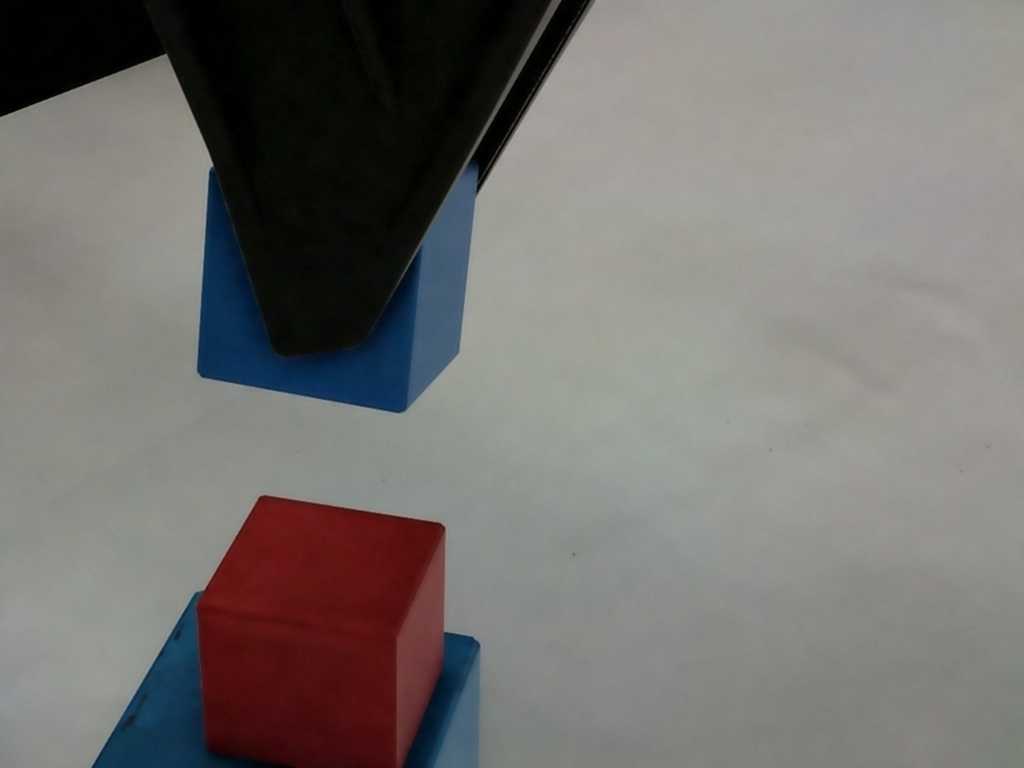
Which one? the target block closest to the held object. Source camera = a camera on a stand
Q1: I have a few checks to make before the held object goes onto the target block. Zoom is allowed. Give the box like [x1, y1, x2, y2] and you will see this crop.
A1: [70, 210, 580, 720]
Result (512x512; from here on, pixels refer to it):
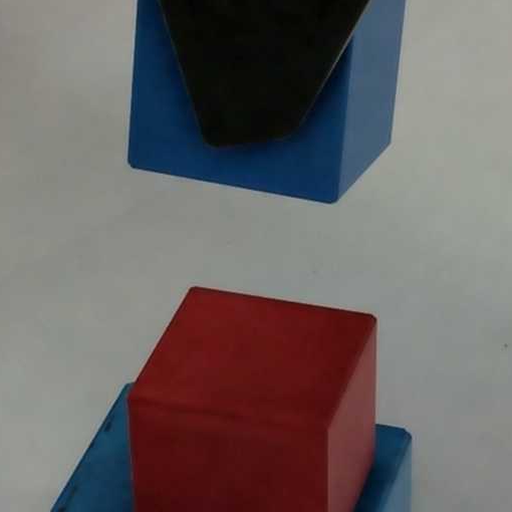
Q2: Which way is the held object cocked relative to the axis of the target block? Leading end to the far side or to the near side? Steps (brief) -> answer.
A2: If it were straight, the held object would be seen about 58° from end-on
It's seen about 72° from end-on
Its back end leans 72 - 58 = 14° to the far side, so its leading end points to the near side
So: Near side
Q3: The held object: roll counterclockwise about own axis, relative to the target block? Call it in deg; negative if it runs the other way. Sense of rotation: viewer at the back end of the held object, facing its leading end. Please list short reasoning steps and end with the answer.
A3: Across its leading end, its midline runs from x=163, y=139 to x=365, y=175
Matched to the target block, that would run from x=163, y=140 to x=365, y=174
So it's rolled about 1° clockwise
So: -1
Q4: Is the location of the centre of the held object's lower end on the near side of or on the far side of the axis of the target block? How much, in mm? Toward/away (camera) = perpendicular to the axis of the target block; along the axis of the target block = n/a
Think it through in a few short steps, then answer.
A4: Leading end at x=263, y=157, target block at x=255, y=352
Gap along the axis ≈ 33.7 mm
Pushed straight on, it lands at x=268, y=353
Its miss has a component of 1.6 px to the near side
Scale that way ≈ 4.14 px/mm
Offset = 1.6 / 4.14 = 0.4 mm
So: Near side, 0.4 mm
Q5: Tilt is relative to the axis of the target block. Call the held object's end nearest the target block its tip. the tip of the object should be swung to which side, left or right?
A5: right
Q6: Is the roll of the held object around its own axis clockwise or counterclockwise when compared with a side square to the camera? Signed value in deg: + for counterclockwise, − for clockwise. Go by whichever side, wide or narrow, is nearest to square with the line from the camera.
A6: -16
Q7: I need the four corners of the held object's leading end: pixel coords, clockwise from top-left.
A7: x=124, y=169, x=199, y=112, x=391, y=146, x=335, y=207
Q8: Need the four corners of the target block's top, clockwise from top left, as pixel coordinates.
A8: x=190, y=282, x=379, y=312, x=326, y=430, x=122, y=395
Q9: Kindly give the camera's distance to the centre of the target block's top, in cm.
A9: 29.6 cm
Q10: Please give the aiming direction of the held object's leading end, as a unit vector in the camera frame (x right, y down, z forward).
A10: [-0.11, 0.94, 0.31]
